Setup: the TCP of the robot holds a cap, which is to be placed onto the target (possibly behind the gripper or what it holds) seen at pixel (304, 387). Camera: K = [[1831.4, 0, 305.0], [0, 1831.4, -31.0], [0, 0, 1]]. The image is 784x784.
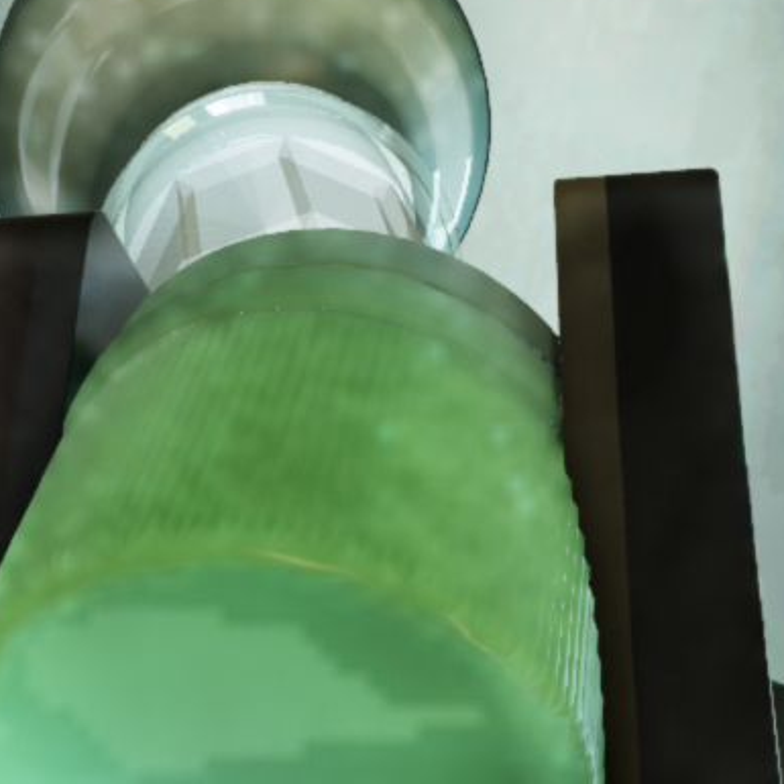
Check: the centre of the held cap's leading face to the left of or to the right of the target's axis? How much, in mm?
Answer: right, 1.2 mm

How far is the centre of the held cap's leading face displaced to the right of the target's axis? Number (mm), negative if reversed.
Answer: 1.2

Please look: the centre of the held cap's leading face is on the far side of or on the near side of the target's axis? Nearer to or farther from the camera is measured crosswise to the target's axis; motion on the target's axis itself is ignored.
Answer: near side

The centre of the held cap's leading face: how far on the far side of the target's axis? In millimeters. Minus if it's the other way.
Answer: -2.9

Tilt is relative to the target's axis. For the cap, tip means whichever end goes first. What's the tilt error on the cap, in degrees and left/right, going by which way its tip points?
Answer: 18° right

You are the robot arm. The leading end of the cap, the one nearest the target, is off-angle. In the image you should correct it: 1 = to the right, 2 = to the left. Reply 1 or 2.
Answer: 2

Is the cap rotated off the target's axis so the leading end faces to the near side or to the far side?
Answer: near side

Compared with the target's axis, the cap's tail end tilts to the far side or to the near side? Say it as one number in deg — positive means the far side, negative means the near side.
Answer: 9
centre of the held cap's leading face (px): (347, 455)
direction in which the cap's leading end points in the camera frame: [0.17, -0.35, 0.92]
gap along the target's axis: 17.6 mm
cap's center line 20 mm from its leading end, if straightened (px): (411, 664)
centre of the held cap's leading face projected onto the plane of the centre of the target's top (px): (311, 335)
